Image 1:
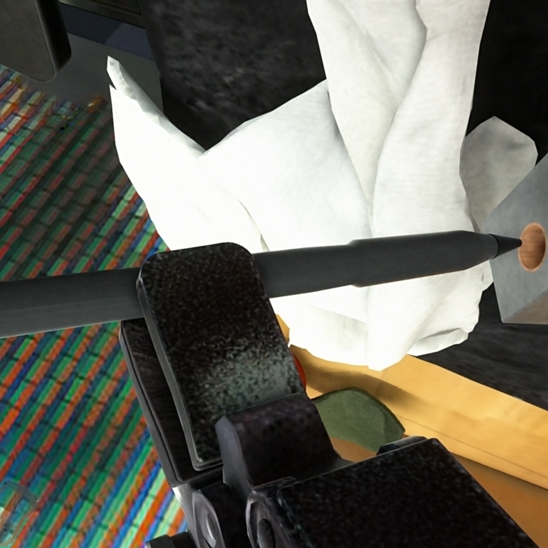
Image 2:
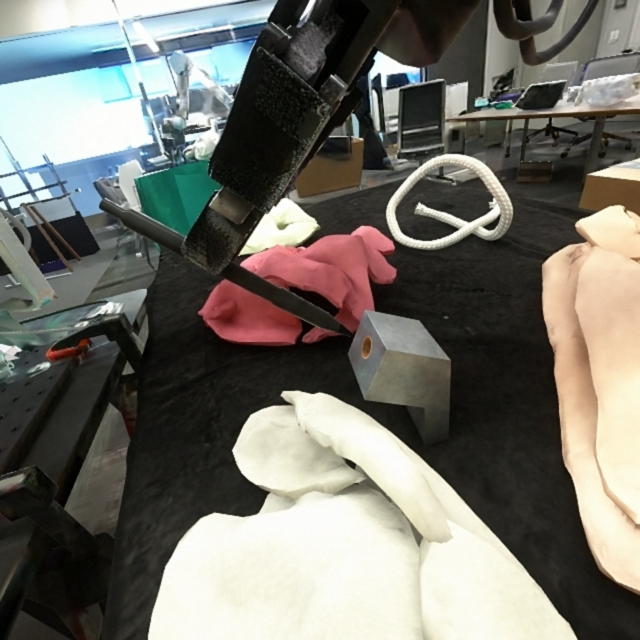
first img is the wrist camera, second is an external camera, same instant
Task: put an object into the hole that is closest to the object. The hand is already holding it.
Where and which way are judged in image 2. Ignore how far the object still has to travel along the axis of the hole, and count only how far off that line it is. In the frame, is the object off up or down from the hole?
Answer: up
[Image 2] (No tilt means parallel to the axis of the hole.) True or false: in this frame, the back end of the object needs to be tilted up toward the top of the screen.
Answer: False
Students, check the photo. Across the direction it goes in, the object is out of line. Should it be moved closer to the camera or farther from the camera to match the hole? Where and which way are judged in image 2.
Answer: Closer
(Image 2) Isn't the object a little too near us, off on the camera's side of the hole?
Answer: No
